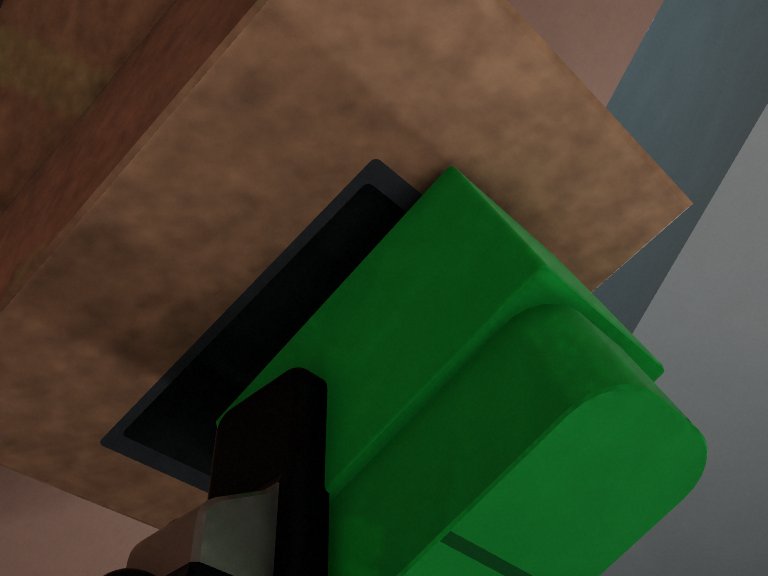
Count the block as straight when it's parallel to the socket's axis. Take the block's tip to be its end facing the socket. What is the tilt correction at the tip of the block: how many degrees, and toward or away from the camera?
4° toward the camera

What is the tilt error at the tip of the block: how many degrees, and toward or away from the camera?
4° away from the camera

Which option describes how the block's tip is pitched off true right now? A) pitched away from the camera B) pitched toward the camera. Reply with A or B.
A

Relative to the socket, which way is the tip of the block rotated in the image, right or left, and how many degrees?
Left, 4 degrees

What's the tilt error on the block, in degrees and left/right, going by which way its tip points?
4° left

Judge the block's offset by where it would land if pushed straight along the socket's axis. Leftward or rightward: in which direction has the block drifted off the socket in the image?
Rightward

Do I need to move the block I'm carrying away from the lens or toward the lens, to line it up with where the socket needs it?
I need to move it away from the lens.

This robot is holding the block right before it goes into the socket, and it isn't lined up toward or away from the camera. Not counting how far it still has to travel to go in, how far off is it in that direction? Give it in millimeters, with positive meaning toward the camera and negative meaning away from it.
+2.8 mm

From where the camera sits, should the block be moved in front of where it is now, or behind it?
behind
